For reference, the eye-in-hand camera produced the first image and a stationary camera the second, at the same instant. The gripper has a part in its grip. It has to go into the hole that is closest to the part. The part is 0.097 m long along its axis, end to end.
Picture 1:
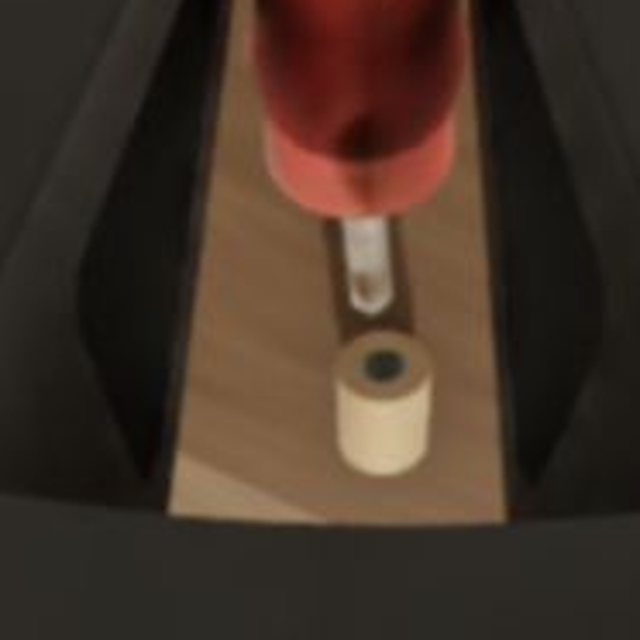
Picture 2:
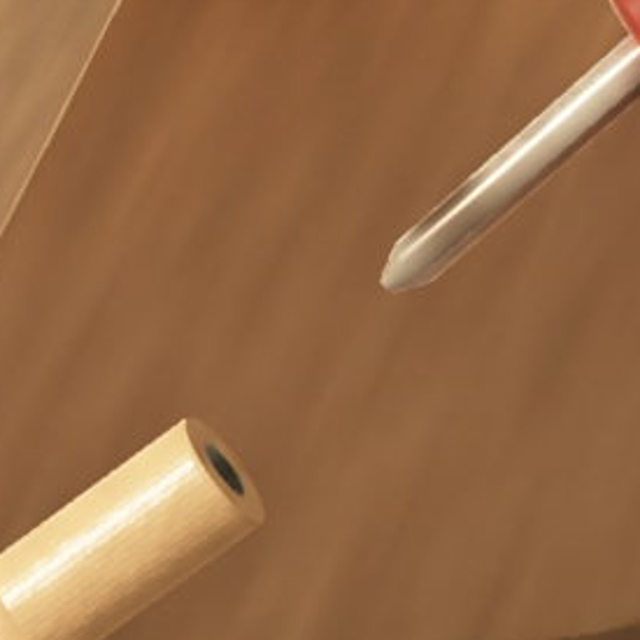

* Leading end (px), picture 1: (372, 308)
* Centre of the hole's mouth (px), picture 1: (383, 365)
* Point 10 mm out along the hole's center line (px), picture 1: (384, 329)
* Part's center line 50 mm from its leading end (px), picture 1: (366, 60)
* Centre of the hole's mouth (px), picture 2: (225, 470)
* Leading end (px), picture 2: (385, 286)
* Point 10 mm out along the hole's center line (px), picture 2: (306, 410)
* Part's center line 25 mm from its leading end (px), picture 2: (585, 119)
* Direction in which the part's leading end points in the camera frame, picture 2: [-0.72, 0.62, 0.33]
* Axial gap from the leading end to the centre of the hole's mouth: 23.9 mm
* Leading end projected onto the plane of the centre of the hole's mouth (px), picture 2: (188, 430)
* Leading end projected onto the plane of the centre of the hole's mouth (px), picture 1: (372, 398)

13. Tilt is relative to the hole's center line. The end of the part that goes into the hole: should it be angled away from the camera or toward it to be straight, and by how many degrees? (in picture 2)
Toward the camera, 2°

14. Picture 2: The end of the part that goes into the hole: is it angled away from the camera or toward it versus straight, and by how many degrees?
Away from the camera, 2°

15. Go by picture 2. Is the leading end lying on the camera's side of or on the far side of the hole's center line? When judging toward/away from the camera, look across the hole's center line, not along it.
Camera's side

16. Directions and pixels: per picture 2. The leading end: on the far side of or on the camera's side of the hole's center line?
Camera's side

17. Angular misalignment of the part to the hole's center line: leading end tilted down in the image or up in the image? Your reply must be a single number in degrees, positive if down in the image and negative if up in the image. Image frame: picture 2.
3

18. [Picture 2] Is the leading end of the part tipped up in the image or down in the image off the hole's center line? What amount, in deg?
Down, 3°

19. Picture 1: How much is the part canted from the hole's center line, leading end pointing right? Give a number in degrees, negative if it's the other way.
1
